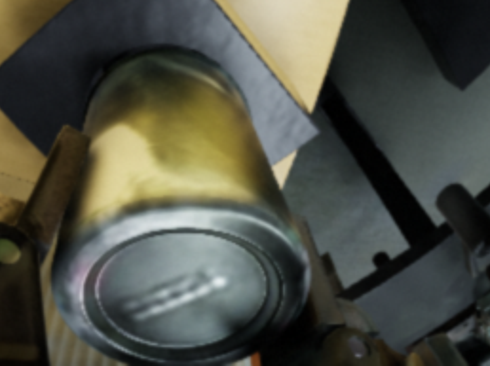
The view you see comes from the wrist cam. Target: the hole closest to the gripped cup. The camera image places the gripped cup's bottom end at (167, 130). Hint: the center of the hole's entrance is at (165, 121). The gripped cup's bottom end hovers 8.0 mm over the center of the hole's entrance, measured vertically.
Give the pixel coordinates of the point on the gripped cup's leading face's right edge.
(251, 136)
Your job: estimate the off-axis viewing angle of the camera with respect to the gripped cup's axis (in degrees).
21°
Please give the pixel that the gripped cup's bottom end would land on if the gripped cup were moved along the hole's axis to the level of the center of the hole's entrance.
(168, 121)
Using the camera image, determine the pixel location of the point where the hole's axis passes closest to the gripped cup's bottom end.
(164, 131)
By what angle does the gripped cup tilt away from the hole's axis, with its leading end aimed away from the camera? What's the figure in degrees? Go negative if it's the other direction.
9
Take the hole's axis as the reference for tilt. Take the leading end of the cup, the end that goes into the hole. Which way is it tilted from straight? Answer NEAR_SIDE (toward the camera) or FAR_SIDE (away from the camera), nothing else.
FAR_SIDE
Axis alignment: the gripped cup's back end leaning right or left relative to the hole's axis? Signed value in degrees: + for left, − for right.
-4
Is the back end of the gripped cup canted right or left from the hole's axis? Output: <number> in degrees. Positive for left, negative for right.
-4
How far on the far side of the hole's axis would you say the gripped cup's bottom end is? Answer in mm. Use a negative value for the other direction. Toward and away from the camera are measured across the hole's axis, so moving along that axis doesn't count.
-0.4
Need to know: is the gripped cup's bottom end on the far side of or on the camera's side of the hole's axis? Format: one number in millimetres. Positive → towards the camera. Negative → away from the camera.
0.4
